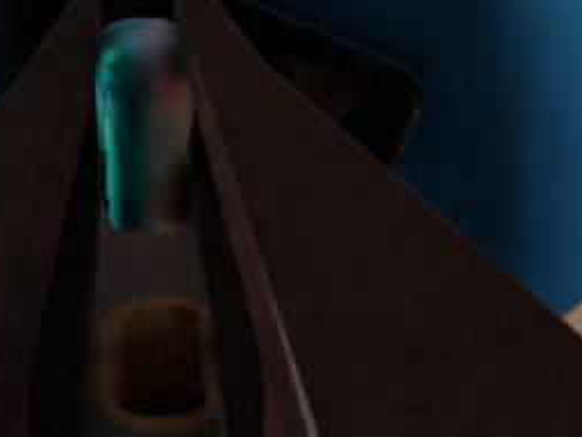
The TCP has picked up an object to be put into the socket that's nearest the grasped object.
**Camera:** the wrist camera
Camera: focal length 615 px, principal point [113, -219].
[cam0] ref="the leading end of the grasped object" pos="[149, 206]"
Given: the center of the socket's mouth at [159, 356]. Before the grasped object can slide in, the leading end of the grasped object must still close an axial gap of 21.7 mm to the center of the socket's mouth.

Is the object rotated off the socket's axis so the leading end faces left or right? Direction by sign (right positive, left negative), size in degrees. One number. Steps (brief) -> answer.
Leading end at [149, 206]
20 mm back along its center line: [144, 85]
If it were straight, that would be at [137, 84]
The difference has a component of 6.8 px right
At about 6.52 px/mm, that's 6.8 / 6.52 = 1.0 mm
Its rear end leans asin(1.0 / 20) = 3° that way, so its leading end points left
So: -3

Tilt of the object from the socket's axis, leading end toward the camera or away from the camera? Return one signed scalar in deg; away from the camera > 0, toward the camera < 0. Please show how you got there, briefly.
If it were straight, the object would be seen about 50° from end-on
It's seen about 49° from end-on
Its rear end leans 50 - 49 = 1° toward the camera, so its leading end points away from the camera
So: 1

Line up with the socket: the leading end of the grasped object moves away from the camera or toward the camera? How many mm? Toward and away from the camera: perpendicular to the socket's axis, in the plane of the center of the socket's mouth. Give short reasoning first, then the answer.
Leading end at [149, 206], socket at [159, 356]
Gap along the axis ≈ 21.7 mm
Pushed straight in, it lands at [160, 332]
Its miss has a component of 23.5 px away from the camera
Scale that way ≈ 6.4 px/mm
Offset = 23.5 / 6.4 = 3.7 mm
So: 3.7 mm toward

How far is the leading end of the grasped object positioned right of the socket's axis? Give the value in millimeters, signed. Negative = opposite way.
0.5
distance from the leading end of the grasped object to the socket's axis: 3.7 mm
